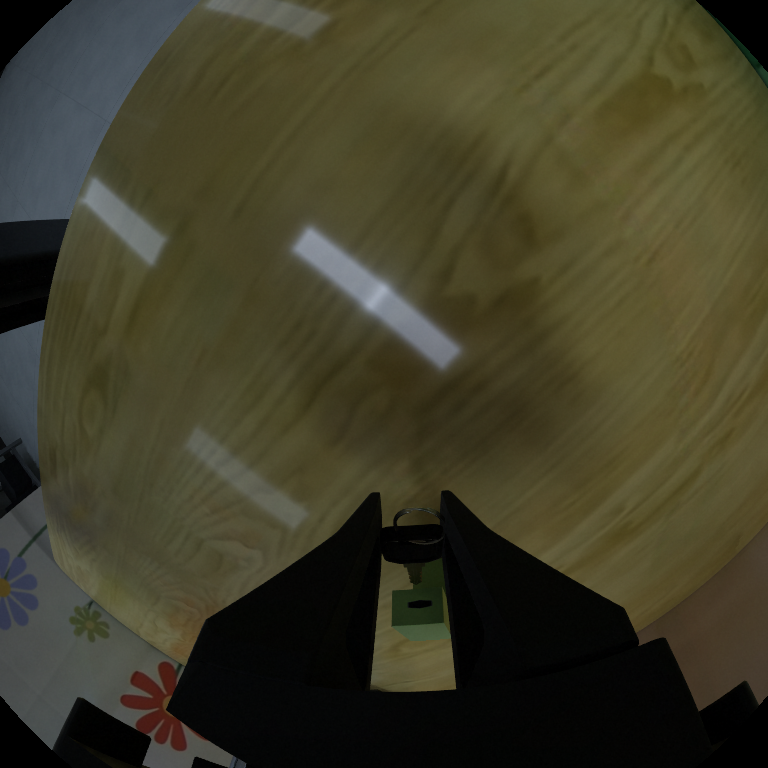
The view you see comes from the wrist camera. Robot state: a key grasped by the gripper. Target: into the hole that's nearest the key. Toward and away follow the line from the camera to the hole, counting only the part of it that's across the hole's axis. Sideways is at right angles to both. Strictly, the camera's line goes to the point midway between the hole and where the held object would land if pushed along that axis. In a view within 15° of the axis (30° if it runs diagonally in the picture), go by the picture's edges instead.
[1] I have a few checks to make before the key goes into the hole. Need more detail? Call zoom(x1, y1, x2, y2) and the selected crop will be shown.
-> zoom(390, 540, 490, 640)
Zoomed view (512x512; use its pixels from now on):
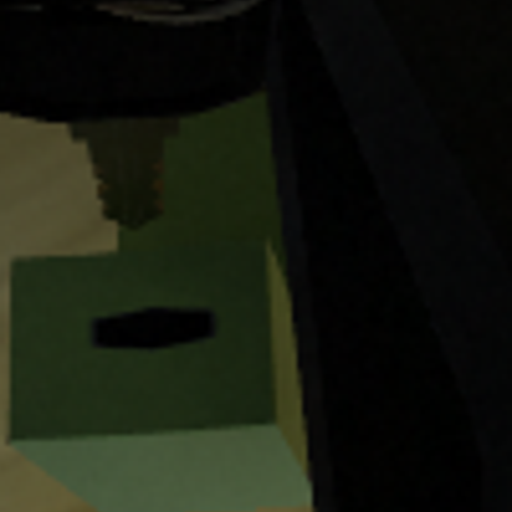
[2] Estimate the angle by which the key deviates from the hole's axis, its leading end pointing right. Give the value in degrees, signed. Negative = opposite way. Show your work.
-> Leading end at (134, 221)
30 mm back along its center line: (117, 57)
If it were straight, that would be at (56, 89)
The difference has a component of 68.9 px right
At about 14.89 px/mm, that's 68.9 / 14.89 = 4.6 mm
Its back end leans asin(4.6 / 30) = 9° that way, so its leading end points left
Answer: -9
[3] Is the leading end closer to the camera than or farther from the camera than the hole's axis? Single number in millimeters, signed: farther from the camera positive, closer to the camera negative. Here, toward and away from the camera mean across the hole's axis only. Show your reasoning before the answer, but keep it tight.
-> Leading end at (134, 221), hole at (153, 328)
Gap along the axis ≈ 2.7 mm
Pushed straight in, it lands at (139, 231)
Its miss has a component of 91.2 px farther from the camera
Scale that way ≈ 11.12 px/mm
Offset = 91.2 / 11.12 = 8.2 mm
Answer: 8.2
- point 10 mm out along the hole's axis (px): (131, 298)
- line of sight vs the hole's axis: 17°
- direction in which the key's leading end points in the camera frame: [0.11, 0.83, 0.55]
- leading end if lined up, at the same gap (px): (147, 320)
